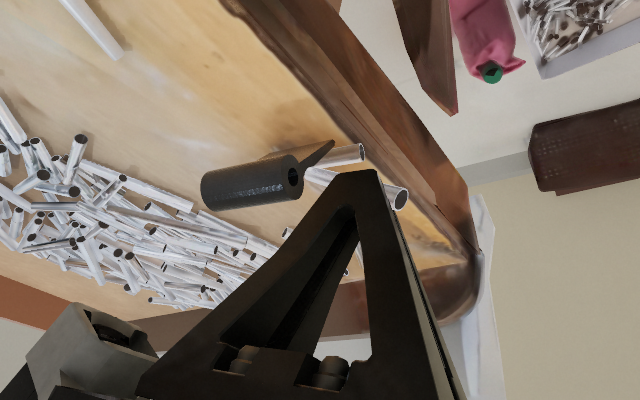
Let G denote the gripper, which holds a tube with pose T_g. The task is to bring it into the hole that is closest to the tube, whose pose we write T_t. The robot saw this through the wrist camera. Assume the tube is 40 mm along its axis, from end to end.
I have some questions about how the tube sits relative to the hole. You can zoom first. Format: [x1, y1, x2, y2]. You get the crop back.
[250, 140, 350, 240]
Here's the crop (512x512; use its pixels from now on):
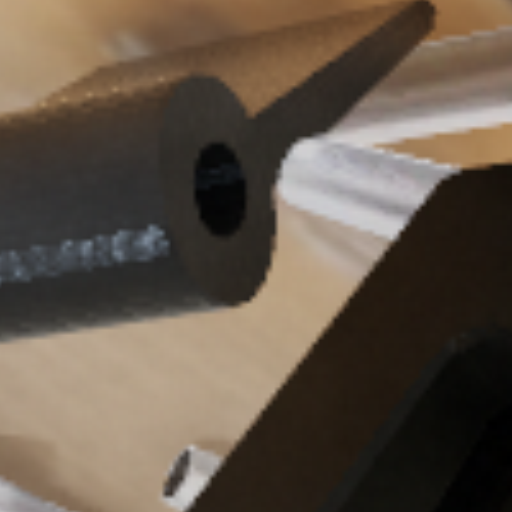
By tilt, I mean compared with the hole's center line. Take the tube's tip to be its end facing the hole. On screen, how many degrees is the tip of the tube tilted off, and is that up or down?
19°, up
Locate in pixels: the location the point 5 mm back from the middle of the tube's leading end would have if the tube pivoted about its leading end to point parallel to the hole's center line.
(369, 159)
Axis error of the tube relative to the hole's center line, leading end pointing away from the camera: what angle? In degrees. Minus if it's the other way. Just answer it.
+21
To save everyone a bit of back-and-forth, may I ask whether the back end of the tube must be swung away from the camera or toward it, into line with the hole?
Away
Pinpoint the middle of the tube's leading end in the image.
(308, 171)
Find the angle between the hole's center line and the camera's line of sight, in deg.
62°
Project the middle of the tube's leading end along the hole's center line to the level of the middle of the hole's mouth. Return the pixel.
(217, 187)
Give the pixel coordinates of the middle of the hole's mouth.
(220, 189)
